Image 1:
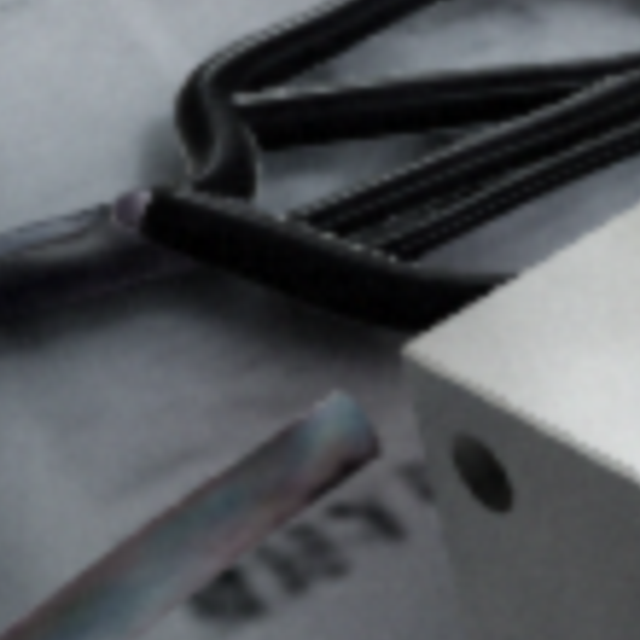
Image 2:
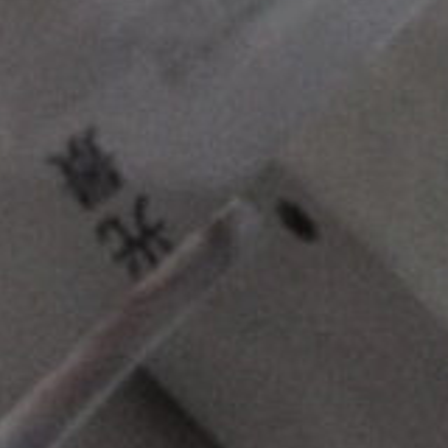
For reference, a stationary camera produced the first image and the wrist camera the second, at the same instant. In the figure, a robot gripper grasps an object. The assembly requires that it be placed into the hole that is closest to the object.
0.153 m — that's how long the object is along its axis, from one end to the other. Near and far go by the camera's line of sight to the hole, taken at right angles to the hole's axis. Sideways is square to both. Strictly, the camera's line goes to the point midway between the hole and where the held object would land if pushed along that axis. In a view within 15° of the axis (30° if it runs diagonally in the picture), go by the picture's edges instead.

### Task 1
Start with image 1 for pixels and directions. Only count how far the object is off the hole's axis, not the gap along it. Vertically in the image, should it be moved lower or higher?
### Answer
Lower
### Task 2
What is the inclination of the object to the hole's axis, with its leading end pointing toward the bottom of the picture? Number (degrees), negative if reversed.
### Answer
-4
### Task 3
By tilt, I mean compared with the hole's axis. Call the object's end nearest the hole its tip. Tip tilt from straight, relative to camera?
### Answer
3° toward the camera.
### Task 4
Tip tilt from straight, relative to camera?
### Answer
3° toward the camera.
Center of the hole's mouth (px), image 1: [481, 474]
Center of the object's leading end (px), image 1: [358, 423]
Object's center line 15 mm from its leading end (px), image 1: [162, 569]
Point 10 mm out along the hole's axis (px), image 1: [358, 556]
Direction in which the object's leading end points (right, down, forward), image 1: [0.72, -0.59, 0.35]
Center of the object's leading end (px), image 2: [252, 216]
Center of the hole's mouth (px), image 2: [296, 221]
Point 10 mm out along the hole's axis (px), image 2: [231, 285]
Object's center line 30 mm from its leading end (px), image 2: [33, 431]
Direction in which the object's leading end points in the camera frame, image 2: [0.72, -0.67, 0.16]
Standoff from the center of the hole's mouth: 5.7 mm
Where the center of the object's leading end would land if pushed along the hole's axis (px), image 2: [290, 178]
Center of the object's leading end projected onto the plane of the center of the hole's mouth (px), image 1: [430, 378]
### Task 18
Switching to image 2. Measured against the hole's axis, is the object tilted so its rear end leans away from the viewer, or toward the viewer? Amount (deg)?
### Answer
Away, 6°
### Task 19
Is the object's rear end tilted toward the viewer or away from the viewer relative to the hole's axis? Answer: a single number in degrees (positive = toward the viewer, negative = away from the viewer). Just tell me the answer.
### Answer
-6
